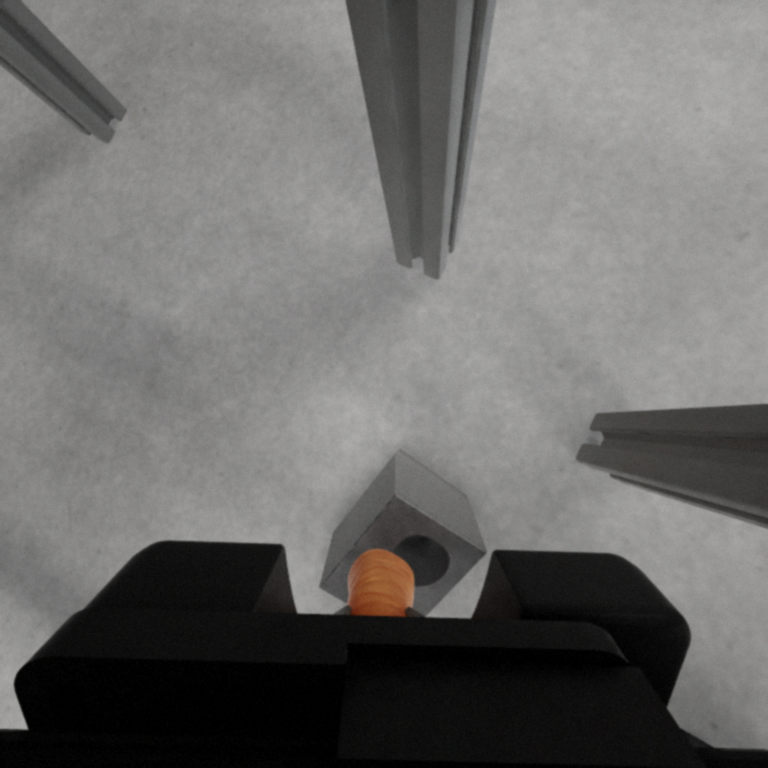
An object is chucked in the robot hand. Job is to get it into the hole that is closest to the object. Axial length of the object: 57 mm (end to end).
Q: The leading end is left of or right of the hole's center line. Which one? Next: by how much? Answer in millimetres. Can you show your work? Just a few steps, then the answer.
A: Leading end at (379, 577), hole at (418, 561)
Gap along the axis ≈ 21.3 mm
Pushed straight in, it lands at (381, 544)
Its miss has a component of 36.3 px left
Scale that way ≈ 1.86 px/mm
Offset = 36.3 / 1.86 = 19.5 mm
Final answer: left, 19.5 mm
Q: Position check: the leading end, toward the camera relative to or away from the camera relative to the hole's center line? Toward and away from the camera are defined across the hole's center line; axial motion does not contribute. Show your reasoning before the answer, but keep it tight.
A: Leading end at (379, 577), hole at (418, 561)
Gap along the axis ≈ 21.3 mm
Pushed straight in, it lands at (381, 544)
Its miss has a component of 16.6 px toward the camera
Scale that way ≈ 1.55 px/mm
Offset = 16.6 / 1.55 = 10.7 mm
Final answer: toward
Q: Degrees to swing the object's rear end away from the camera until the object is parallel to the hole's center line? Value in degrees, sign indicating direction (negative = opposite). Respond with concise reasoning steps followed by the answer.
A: If it were straight, the object would be seen about 45° from end-on
It's seen about 40° from end-on
Its rear end leans 45 - 40 = 5° toward the camera, so its leading end points away from the camera
Final answer: 5
